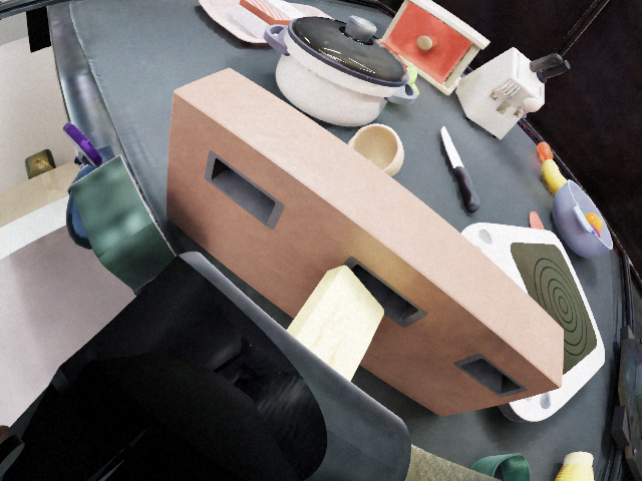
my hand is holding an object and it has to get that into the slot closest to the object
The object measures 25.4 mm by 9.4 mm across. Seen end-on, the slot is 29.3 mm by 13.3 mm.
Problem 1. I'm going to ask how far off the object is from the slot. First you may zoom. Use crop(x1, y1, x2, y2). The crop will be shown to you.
crop(280, 190, 470, 380)
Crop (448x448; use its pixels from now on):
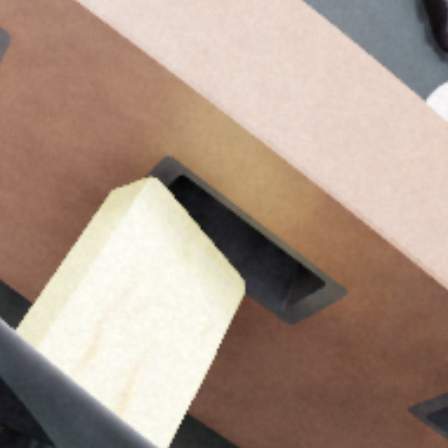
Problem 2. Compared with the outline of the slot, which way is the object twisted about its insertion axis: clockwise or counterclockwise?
It's twisted clockwise.
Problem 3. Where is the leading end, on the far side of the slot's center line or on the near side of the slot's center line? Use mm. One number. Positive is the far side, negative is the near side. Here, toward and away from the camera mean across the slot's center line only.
-0.3
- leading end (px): (182, 235)
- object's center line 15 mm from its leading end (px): (141, 308)
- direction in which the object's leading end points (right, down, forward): [0.47, -0.61, 0.64]
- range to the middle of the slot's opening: 12.1 cm
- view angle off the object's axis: 54 degrees
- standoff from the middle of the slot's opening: 2.9 mm
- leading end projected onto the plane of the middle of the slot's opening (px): (190, 222)
